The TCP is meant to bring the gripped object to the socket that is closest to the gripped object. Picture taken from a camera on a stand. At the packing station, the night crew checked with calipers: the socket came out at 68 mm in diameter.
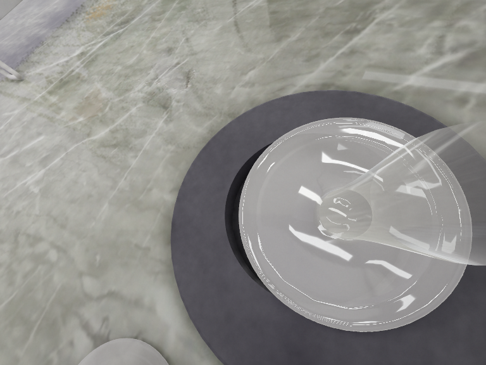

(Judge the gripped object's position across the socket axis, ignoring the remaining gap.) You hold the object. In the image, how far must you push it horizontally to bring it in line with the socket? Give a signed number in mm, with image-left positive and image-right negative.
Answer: +9.8 mm
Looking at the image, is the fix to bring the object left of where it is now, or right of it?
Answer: The fix is to bring it left.
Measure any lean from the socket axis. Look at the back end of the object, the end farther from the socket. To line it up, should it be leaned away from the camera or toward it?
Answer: Away
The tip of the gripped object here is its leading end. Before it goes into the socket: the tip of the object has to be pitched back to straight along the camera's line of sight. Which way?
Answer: Toward the lens
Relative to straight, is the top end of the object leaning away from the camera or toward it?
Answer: It leans 14 degrees toward the camera.
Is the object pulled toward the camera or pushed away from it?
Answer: pulled
